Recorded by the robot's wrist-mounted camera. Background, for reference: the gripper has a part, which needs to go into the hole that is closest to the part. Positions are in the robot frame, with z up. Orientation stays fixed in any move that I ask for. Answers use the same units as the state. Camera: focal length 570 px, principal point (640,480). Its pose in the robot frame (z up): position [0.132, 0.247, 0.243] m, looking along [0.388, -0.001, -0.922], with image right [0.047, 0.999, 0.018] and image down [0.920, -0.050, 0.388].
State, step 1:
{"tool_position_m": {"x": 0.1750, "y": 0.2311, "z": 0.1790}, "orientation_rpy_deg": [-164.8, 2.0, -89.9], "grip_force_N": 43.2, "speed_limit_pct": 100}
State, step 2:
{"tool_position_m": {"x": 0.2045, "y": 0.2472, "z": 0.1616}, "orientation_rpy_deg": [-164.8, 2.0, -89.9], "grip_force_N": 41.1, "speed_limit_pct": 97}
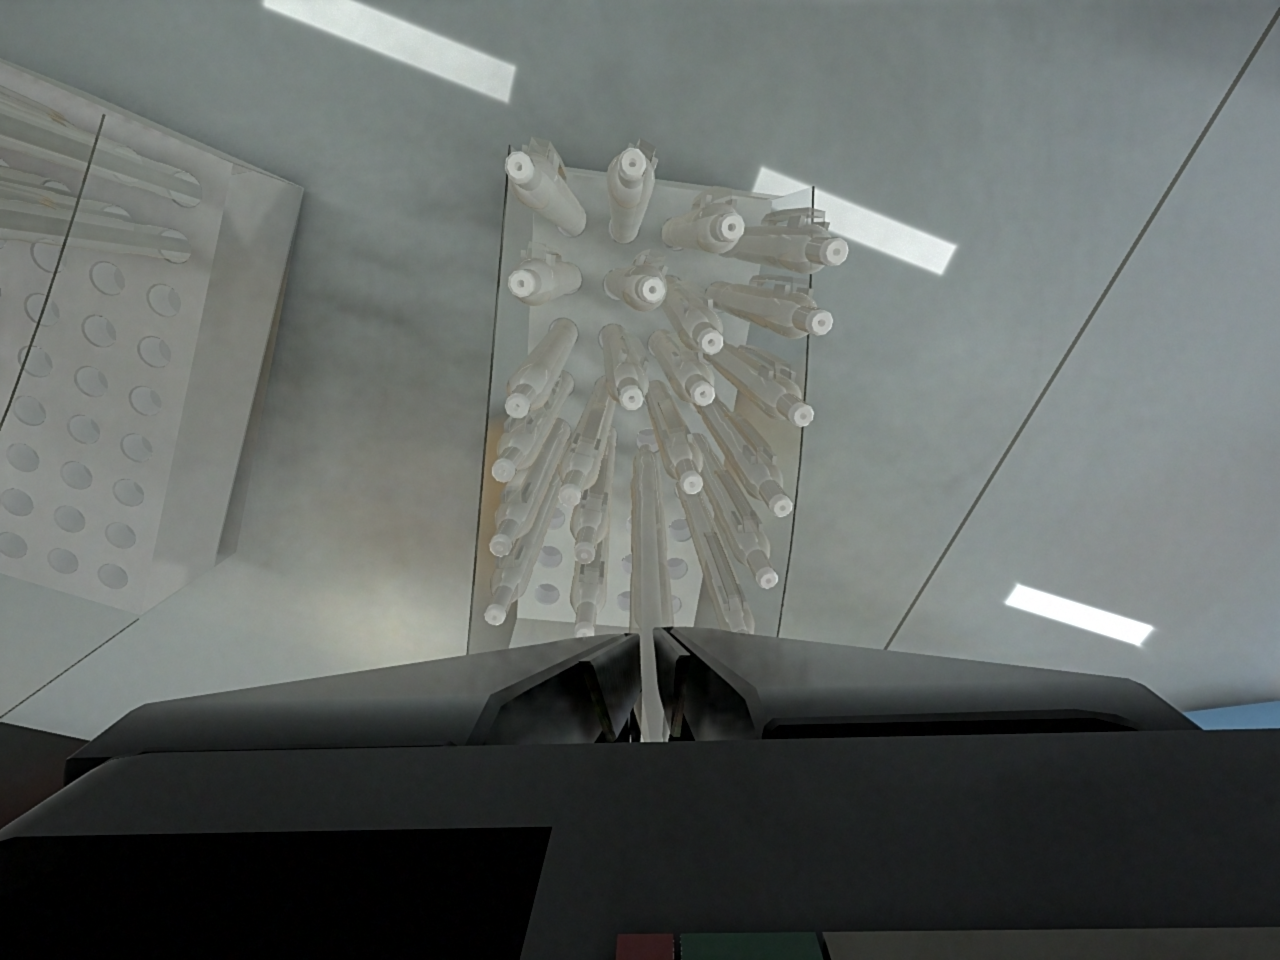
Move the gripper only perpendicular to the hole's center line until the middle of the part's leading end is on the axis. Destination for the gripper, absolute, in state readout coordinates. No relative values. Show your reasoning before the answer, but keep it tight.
Now at {"x": 0.2045, "y": 0.2472, "z": 0.1616}
Move by {"x": -0.0018, "y": 0.0015, "z": 0.0000}
x: 0.2045 - 0.0018 = 0.2027
y: 0.2472 + 0.0015 = 0.2487
z: 0.1616 + 0.0000 = 0.1616
Answer: {"x": 0.2027, "y": 0.2487, "z": 0.1616}

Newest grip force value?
41.1 N

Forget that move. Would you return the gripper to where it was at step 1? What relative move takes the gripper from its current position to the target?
{"x": -0.0295, "y": -0.0161, "z": 0.0174}
